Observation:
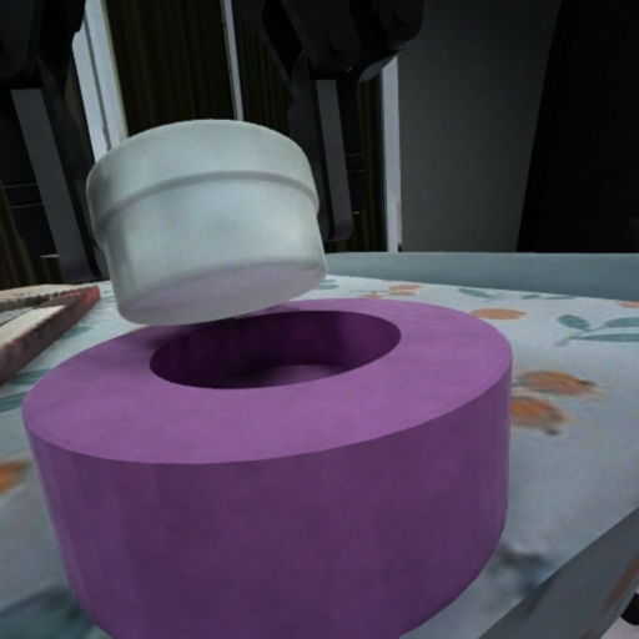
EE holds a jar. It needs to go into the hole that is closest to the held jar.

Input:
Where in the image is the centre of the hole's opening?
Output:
[278, 337]
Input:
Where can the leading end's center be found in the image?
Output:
[232, 300]
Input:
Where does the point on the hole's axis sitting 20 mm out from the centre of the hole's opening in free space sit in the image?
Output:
[269, 253]
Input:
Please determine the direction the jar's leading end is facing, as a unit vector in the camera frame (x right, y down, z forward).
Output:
[0.25, 0.96, -0.10]
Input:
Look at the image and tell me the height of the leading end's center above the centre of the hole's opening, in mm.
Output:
9.1 mm
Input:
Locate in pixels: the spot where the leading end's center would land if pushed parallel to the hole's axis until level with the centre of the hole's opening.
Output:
[236, 336]
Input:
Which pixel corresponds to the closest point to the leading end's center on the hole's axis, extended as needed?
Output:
[274, 300]
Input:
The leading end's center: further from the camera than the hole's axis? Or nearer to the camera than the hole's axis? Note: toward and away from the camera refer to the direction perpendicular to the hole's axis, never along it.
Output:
Further
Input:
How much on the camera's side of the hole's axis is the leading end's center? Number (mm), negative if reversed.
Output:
-6.8
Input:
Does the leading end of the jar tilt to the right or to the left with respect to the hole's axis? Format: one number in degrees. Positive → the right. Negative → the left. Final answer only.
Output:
6
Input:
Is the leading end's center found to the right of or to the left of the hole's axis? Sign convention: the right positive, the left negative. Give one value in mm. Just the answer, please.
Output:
-10.0
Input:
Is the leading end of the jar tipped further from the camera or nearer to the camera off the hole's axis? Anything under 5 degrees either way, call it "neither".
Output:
Nearer
